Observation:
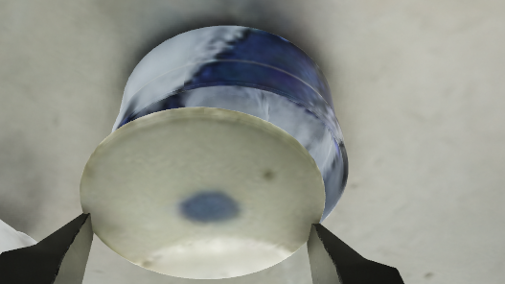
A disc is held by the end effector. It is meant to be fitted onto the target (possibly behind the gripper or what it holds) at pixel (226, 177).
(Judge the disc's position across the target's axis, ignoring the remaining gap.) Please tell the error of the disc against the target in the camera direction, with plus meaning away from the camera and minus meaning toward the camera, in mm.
-5.9 mm

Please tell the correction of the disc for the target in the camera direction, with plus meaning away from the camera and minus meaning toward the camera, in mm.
+5.9 mm

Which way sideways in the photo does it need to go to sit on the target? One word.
right

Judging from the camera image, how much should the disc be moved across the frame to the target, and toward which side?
5.8 mm toward the right
